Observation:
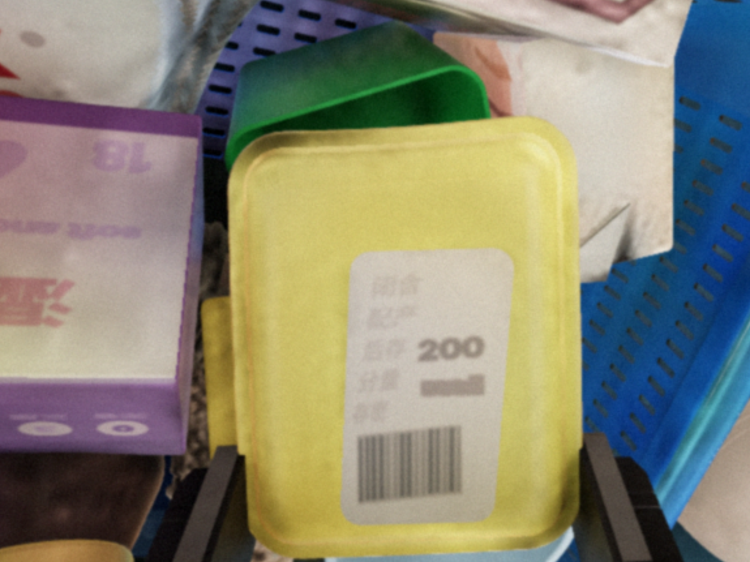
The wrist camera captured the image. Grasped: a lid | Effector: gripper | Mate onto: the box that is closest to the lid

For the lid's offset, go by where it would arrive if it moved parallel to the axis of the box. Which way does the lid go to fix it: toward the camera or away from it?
Away from the camera, 3.8 mm.
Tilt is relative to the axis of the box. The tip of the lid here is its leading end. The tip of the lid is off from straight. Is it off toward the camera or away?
away
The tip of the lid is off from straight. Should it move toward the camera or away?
toward
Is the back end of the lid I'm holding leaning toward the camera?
Yes.
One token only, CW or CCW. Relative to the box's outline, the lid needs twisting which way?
CCW
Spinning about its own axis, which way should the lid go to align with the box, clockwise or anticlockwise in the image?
It should go anticlockwise.
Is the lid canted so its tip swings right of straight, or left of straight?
Right
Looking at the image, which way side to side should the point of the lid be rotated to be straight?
Left
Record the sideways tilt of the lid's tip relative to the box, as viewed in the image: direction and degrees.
Right, 5°
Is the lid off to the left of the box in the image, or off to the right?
It's off to the left.
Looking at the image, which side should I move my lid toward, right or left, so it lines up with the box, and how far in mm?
Right, 8.3 mm
